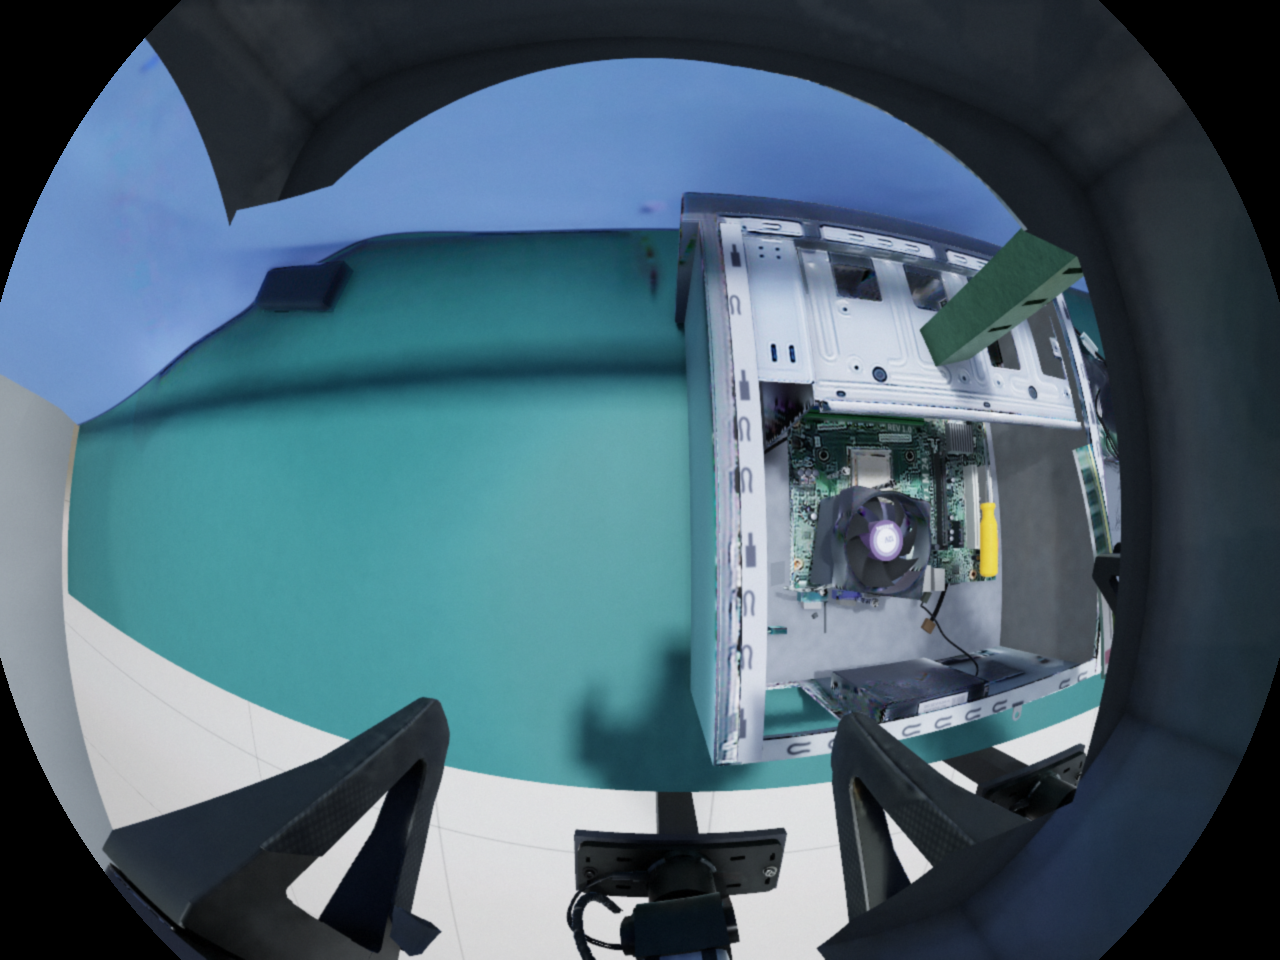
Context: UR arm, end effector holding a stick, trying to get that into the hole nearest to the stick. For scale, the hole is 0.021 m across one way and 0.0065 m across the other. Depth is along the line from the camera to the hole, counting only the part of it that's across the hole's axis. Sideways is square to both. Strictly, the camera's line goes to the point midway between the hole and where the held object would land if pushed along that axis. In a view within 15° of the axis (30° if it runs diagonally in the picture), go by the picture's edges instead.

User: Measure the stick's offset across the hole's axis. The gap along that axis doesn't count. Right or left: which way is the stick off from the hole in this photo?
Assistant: It's off to the left.
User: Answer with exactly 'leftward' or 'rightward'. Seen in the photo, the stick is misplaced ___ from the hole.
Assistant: leftward
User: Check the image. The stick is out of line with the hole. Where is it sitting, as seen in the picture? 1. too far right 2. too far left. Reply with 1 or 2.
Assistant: 2
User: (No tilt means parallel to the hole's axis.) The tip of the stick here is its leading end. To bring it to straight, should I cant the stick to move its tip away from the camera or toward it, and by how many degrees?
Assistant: Tip toward the camera, 5°
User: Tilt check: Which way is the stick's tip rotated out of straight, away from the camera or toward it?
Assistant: The tip is rotated 5° away from the camera.
